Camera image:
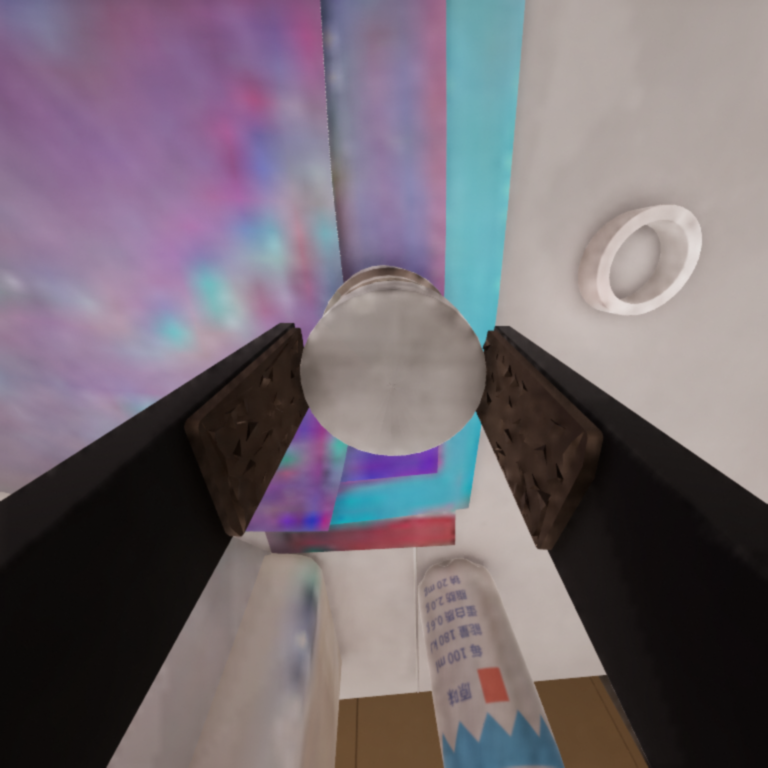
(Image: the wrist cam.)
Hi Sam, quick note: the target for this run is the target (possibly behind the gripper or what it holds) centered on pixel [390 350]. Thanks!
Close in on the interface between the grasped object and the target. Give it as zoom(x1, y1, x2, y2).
zoom(260, 250, 490, 480)
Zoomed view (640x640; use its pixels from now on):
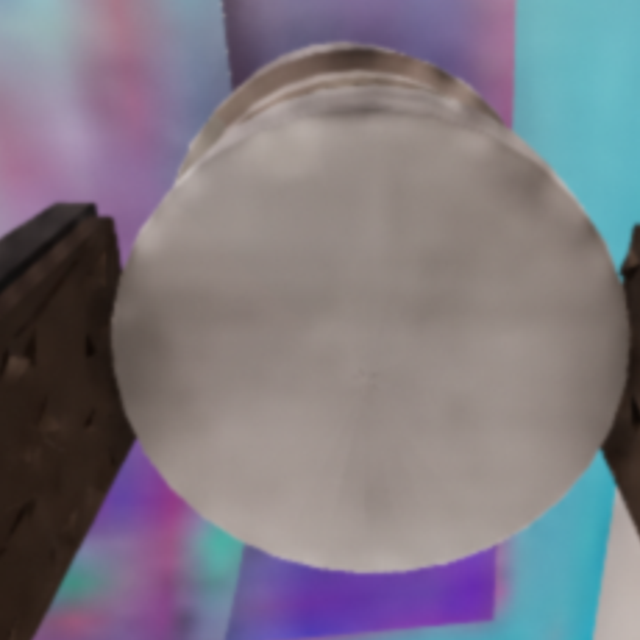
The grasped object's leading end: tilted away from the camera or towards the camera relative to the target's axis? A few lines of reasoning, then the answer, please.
Leading end at (369, 315)
10 mm back along its center line: (367, 355)
If it were straight, that would be at (376, 349)
The difference has a component of 4.3 px away from the camera
At about 9.08 px/mm, that's 4.3 / 9.08 = 0.5 mm
Its tail end leans asin(0.5 / 10) = 3° that way, so its leading end points towards the camera
Final answer: Towards
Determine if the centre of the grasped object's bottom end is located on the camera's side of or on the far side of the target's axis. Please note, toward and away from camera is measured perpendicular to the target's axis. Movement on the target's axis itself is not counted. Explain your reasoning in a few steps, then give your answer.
Leading end at (369, 315), target at (362, 279)
Gap along the axis ≈ 6.7 mm
Pushed straight on, it lands at (364, 296)
Its miss has a component of 17.0 px away from the camera
Scale that way ≈ 7.93 px/mm
Offset = 17.0 / 7.93 = 2.1 mm
Final answer: Far side
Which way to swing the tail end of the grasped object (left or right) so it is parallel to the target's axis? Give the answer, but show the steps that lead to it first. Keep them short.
Leading end at (369, 315)
10 mm back along its center line: (367, 355)
If it were straight, that would be at (376, 349)
The difference has a component of 10.4 px left
At about 9.87 px/mm, that's 10.4 / 9.87 = 1.1 mm
Its tail end leans asin(1.1 / 10) = 6° that way, so its leading end points right
Final answer: Right
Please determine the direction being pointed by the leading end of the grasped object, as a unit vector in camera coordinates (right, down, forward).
[0.04, -0.47, 0.88]
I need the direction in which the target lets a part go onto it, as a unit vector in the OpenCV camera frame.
[-0.05, -0.41, 0.91]
